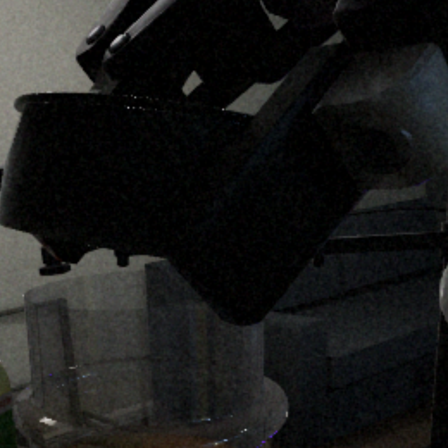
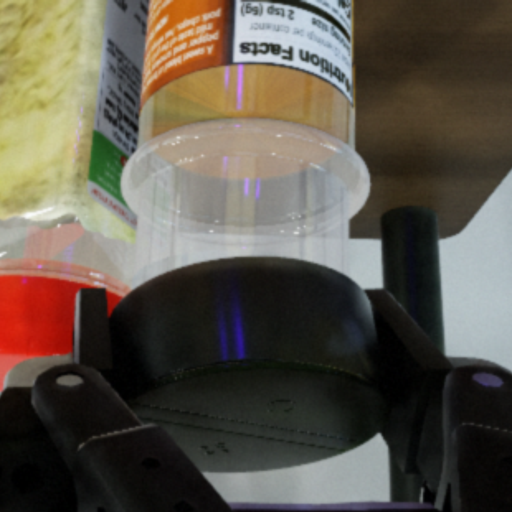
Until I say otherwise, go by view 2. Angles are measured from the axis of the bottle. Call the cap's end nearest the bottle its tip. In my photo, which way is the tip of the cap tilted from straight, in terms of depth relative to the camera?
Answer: Away from the camera
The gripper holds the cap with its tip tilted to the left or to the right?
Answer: The tip is tilted to the left.
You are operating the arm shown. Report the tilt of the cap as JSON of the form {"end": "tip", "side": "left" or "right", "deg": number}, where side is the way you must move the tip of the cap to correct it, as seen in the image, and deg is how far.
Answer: {"end": "tip", "side": "right", "deg": 7}
